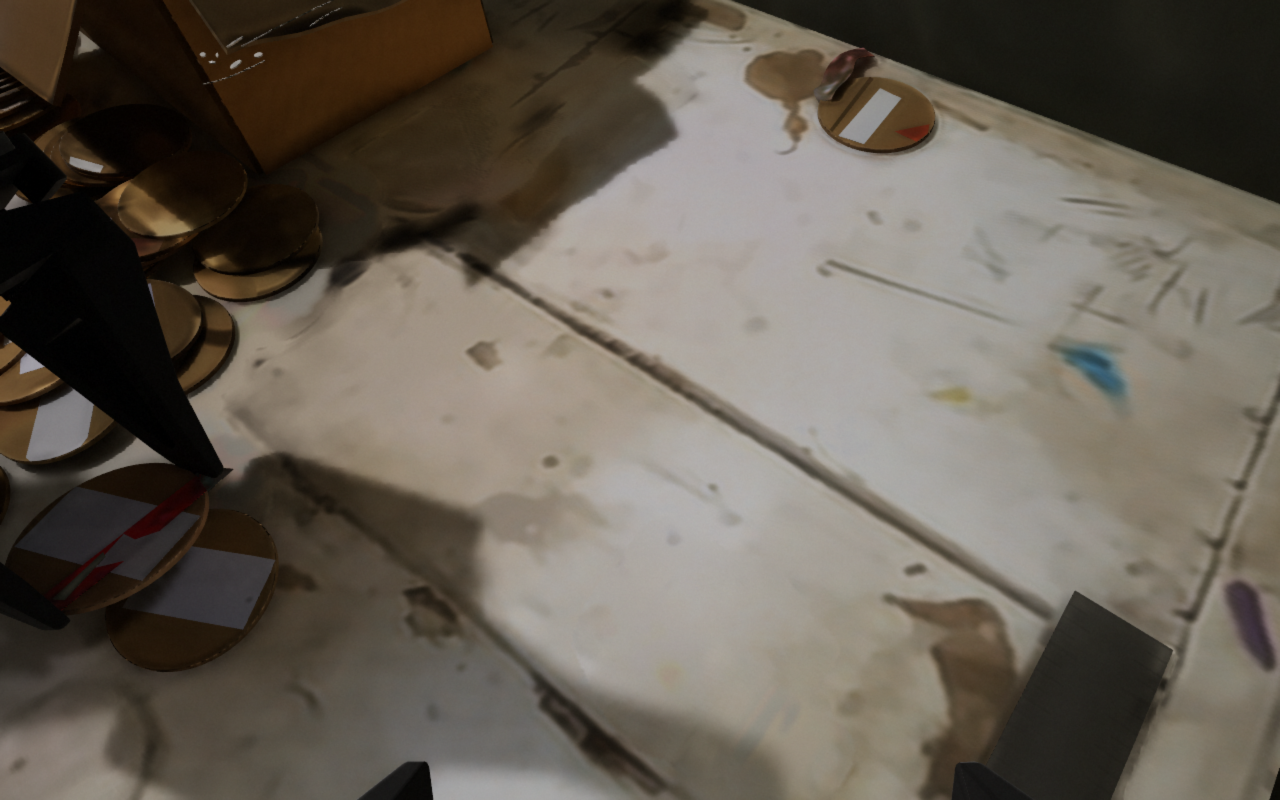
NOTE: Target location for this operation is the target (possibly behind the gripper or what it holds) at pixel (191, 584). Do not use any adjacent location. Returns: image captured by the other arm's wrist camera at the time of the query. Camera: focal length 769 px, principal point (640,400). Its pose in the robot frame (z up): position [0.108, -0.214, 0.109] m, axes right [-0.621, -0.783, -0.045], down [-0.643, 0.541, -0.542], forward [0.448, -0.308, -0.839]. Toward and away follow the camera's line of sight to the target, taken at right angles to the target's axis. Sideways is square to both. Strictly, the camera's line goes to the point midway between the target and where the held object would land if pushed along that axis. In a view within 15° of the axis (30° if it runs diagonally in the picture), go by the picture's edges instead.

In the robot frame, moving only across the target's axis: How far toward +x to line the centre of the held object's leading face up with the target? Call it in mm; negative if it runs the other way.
-9
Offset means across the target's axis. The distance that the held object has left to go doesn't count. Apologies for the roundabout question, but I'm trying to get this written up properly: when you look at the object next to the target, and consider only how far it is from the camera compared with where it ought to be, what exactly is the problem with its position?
It's too far from the camera
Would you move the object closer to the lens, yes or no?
Yes
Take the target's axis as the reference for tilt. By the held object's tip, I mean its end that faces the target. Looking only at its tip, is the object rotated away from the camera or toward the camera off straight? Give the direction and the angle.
Toward the camera, 8°
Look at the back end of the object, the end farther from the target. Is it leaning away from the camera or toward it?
Away
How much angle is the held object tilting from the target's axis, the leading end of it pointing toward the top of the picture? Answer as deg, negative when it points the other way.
-12
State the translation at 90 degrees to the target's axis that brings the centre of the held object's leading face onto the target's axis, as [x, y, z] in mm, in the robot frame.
[-8.9, -3.9, 0.0]
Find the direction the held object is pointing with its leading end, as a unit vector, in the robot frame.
[-0.21, 0.14, -0.97]
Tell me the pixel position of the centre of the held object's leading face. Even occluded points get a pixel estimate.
(111,534)
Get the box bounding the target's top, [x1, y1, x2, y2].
[104, 508, 276, 670]
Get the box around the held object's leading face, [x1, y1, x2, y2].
[7, 466, 209, 615]
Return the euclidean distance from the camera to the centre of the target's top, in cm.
30.4 cm
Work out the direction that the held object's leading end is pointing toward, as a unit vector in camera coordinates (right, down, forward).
[0.06, 0.73, 0.68]
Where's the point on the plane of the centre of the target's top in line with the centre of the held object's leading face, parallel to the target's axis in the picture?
(170,571)
